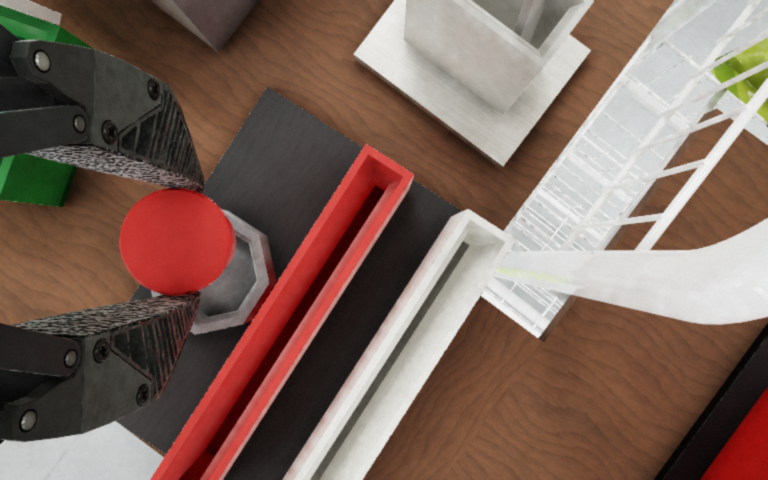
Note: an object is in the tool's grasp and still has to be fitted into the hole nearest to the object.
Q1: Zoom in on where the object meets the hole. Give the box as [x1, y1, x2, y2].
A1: [80, 90, 360, 370]
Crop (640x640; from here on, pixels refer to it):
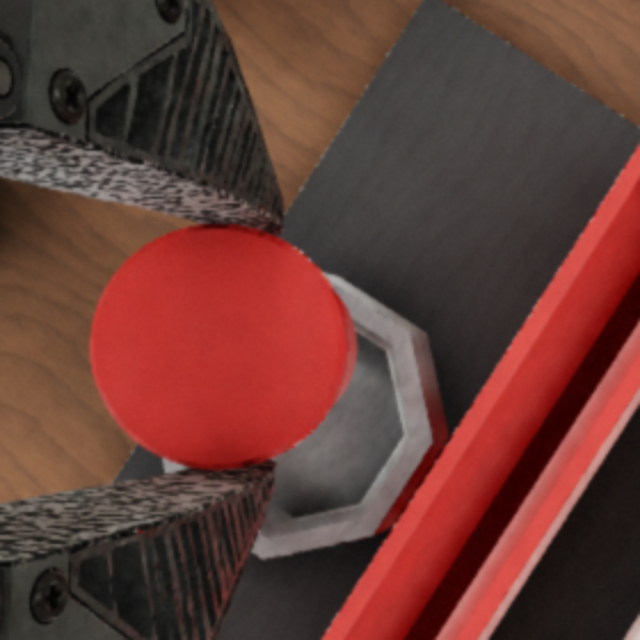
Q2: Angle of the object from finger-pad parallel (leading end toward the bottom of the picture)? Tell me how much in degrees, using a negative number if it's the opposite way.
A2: 0
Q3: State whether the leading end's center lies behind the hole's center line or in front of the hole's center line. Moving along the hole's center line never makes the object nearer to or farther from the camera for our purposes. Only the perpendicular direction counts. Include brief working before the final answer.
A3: Leading end at [271, 347], hole at [290, 414]
Gap along the axis ≈ 10.9 mm
Pushed straight in, it lands at [291, 347]
Its miss has a component of 4.9 px toward the viewer
Scale that way ≈ 4.99 px/mm
Offset = 4.9 / 4.99 = 1.0 mm
Answer: in front
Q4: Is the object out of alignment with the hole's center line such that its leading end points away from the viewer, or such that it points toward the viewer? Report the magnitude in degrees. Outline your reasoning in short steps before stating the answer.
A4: If it were straight, the object would be seen about 21° from end-on
It's seen about 14° from end-on
Its back end leans 21 - 14 = 7° toward the viewer, so its leading end points away from the viewer
Answer: away, 7°
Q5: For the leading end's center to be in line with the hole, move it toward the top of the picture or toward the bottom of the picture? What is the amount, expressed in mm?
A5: down, 13.3 mm
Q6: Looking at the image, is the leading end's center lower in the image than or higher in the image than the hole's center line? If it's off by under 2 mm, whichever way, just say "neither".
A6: higher
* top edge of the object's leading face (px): [266, 262]
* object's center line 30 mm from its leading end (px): [224, 346]
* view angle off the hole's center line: 20°
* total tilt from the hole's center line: 7°
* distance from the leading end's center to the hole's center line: 13.3 mm
